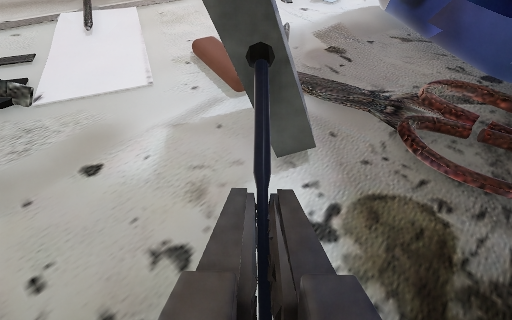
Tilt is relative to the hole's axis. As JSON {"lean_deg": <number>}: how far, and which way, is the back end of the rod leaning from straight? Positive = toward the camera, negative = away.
{"lean_deg": -13.1}

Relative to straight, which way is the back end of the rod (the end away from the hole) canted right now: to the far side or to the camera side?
Far side

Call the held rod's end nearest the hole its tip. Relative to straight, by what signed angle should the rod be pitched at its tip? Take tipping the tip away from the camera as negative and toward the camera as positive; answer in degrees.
-13.1°
